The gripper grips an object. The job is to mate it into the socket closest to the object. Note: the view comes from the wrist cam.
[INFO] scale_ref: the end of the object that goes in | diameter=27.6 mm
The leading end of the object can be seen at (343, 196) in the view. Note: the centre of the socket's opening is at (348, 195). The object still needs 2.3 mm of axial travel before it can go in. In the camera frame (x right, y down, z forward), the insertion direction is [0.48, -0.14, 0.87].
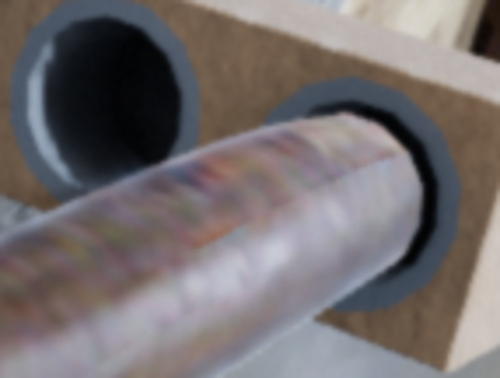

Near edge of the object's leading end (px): (420, 174)
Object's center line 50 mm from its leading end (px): (199, 265)
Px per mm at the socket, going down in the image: 6.5
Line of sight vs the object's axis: 24.2°
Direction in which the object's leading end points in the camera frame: [0.45, -0.20, 0.87]
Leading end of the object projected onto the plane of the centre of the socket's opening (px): (349, 194)
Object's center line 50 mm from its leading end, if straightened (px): (190, 239)
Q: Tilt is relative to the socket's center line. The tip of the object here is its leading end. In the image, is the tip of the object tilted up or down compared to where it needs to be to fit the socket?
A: up
